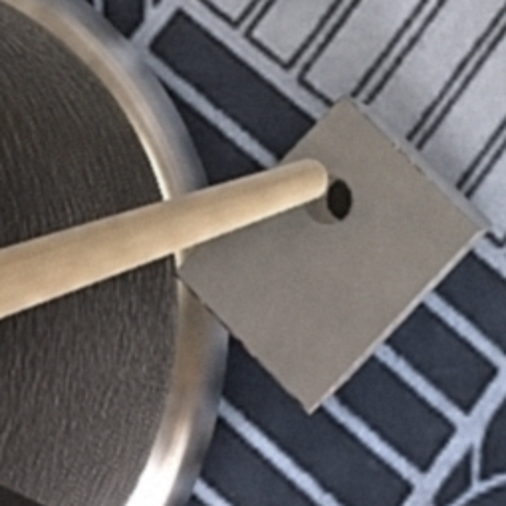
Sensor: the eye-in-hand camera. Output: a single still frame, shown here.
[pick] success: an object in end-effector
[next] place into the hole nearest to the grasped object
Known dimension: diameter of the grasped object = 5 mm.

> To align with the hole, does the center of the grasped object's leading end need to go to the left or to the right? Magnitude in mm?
0.7 mm right
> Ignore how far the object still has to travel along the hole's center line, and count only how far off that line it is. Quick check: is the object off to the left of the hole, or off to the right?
It's off to the left.
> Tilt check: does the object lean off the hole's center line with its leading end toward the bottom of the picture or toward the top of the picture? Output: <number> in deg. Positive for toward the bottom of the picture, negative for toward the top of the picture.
-4
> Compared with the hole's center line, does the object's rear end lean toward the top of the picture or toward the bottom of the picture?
Down
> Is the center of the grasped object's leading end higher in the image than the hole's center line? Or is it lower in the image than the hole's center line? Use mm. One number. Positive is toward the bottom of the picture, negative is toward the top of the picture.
-2.5
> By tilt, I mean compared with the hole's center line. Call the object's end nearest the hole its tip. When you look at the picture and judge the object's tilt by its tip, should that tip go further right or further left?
The tip should go further left.
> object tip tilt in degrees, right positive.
6
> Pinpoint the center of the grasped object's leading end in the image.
(309, 179)
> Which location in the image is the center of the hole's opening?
(327, 199)
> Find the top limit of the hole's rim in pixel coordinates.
(327, 174)
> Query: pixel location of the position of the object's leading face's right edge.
(329, 179)
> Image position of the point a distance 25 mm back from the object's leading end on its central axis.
(260, 195)
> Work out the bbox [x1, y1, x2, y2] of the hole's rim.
[303, 175, 352, 224]
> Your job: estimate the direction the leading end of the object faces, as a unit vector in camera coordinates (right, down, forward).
[0.19, 0.12, 0.97]
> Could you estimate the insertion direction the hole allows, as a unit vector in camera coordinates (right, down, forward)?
[0.09, 0.20, 0.98]
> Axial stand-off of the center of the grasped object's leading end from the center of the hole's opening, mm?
Unclear from nearly end-on: probably 7 to 35 mm. A look from the side would settle it.
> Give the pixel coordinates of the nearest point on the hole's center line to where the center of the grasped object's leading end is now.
(314, 200)
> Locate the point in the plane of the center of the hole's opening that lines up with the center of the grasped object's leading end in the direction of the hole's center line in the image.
(322, 179)
